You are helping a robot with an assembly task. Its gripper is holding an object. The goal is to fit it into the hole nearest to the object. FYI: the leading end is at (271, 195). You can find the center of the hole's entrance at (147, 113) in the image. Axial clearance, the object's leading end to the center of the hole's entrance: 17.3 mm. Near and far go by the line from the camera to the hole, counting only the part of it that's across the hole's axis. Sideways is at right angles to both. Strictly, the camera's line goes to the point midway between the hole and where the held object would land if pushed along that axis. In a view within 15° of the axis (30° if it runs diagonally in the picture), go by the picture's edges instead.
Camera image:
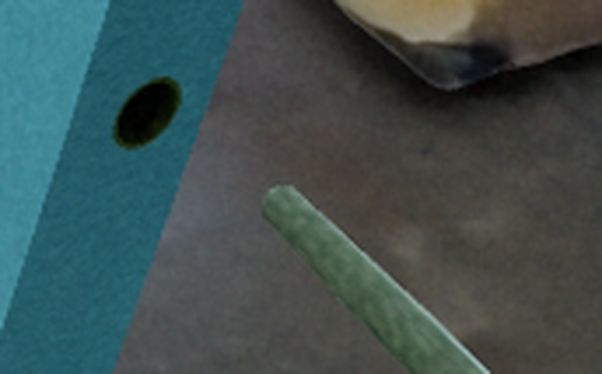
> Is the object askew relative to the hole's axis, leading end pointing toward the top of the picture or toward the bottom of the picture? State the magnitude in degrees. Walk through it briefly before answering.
Leading end at (271, 195)
20 mm back along its center line: (405, 329)
If it were straight, that would be at (410, 321)
The difference has a component of 10.0 px toward the bottom of the picture
At about 11.02 px/mm, that's 10.0 / 11.02 = 0.9 mm
Its rear end leans asin(0.9 / 20) = 3° that way, so its leading end points toward the top of the picture
Answer: 3° up
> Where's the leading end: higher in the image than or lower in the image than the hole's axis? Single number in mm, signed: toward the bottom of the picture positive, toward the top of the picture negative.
-2.1
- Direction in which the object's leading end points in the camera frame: [-0.61, -0.52, 0.60]
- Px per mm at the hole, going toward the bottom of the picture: 10.0
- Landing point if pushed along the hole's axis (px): (161, 97)
